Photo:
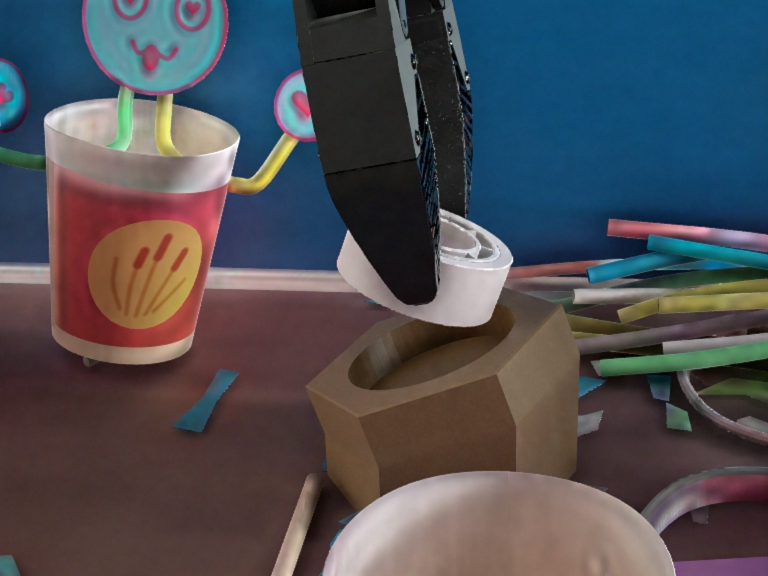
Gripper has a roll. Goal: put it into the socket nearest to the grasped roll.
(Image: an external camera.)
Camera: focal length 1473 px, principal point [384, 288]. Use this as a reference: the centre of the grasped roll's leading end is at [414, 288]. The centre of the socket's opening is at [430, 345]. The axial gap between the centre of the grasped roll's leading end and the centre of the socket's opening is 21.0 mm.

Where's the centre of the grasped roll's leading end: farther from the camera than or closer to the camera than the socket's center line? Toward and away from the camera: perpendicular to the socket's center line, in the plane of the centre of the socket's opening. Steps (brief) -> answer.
Leading end at [414, 288], socket at [430, 345]
Gap along the axis ≈ 21.0 mm
Pushed straight in, it lands at [436, 346]
Its miss has a component of 3.0 px closer to the camera
Scale that way ≈ 1.09 px/mm
Offset = 3.0 / 1.09 = 2.8 mm
So: Closer

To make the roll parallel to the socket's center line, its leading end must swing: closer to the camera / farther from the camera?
Closer

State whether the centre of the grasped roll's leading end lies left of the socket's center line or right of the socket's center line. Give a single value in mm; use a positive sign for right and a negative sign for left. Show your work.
Leading end at [414, 288], socket at [430, 345]
Gap along the axis ≈ 21.0 mm
Pushed straight in, it lands at [436, 346]
Its miss has a component of 5.1 px right
Scale that way ≈ 3.09 px/mm
Offset = 5.1 / 3.09 = 1.7 mm
So: 1.7

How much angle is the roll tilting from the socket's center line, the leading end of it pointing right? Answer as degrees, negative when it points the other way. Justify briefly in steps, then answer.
Leading end at [414, 288]
10 mm back along its center line: [424, 260]
If it were straight, that would be at [403, 260]
The difference has a component of 19.7 px right
At about 3.17 px/mm, that's 19.7 / 3.17 = 6.2 mm
Its rear end leans asin(6.2 / 10) = 38° that way, so its leading end points left
So: -38
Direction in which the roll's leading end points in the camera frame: [-0.32, 0.89, 0.34]
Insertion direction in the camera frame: [0.35, 0.89, 0.30]
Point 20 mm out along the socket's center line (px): [409, 290]
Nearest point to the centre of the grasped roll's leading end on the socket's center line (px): [408, 287]
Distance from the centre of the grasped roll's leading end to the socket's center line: 3.2 mm
